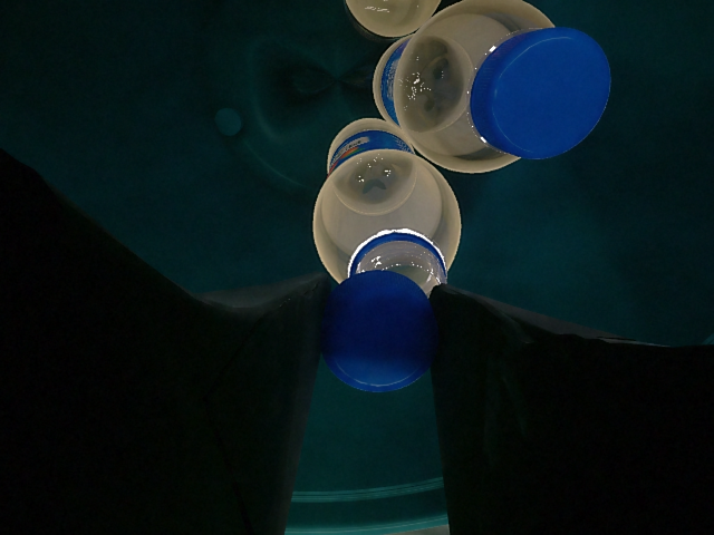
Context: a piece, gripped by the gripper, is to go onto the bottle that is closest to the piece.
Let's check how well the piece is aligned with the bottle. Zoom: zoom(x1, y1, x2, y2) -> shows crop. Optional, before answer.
zoom(280, 200, 540, 460)
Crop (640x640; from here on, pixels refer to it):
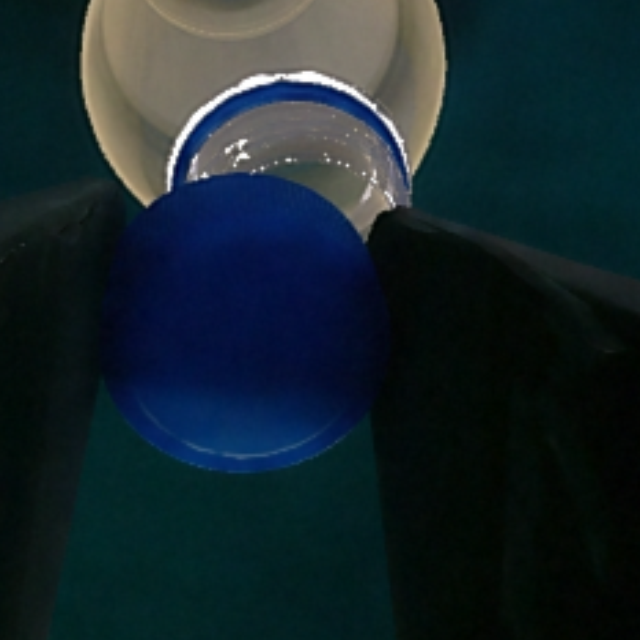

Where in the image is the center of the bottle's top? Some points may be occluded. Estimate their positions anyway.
(302, 247)

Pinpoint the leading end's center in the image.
(239, 297)

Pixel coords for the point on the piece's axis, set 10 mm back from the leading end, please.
(243, 344)

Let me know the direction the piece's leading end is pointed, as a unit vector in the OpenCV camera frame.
[0.01, -0.36, 0.93]

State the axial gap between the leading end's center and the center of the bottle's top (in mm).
5.7 mm

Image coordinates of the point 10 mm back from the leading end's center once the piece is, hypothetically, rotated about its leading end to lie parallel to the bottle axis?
(245, 351)

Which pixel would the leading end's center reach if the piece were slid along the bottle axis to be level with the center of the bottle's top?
(236, 270)

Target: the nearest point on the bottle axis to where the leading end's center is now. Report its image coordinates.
(308, 273)

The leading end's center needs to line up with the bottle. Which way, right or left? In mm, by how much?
Right, 8.1 mm

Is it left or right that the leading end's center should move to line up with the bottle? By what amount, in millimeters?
Right, 8.1 mm

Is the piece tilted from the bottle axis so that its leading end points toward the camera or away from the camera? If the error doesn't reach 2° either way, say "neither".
Away

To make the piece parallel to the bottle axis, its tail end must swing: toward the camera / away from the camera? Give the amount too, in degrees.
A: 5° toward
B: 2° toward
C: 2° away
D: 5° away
D
